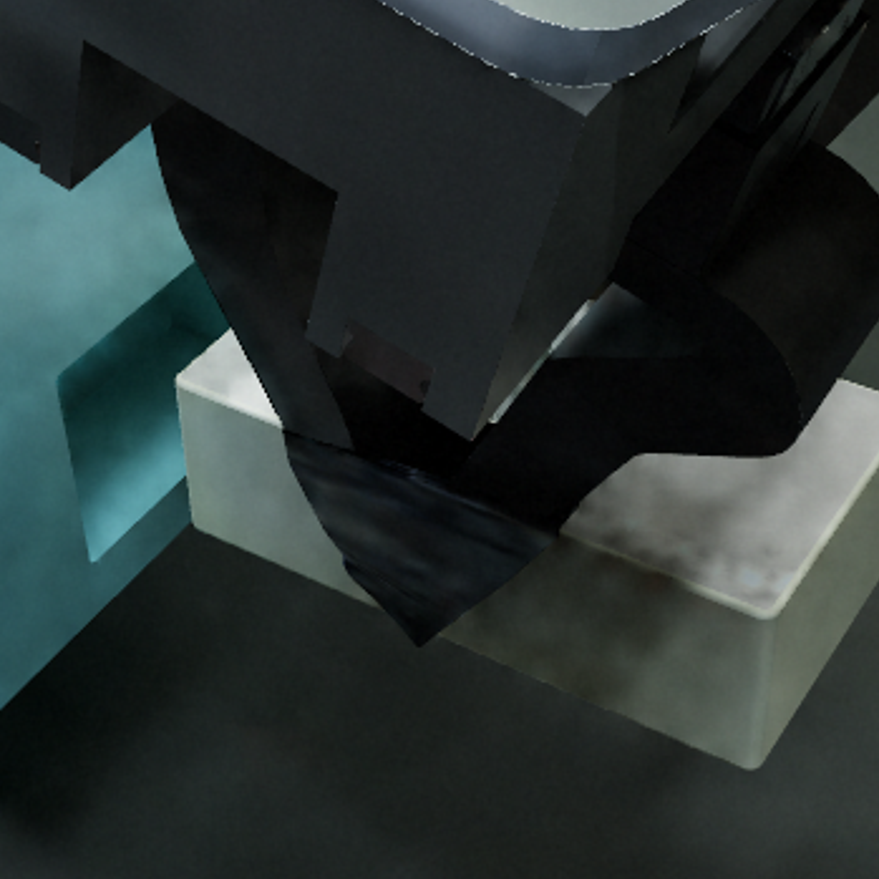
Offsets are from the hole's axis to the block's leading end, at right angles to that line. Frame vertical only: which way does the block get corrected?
Toward the bottom

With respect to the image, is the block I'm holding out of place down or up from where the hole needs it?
up

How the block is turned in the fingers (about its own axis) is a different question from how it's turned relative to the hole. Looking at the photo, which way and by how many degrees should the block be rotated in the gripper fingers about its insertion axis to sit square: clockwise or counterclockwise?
counterclockwise, 5.6°

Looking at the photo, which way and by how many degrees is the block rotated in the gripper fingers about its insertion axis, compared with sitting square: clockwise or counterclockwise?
clockwise, 5.6°

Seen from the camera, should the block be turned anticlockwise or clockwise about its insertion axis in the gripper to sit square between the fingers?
Anticlockwise

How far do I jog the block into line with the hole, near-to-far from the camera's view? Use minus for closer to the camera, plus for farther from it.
-3 mm
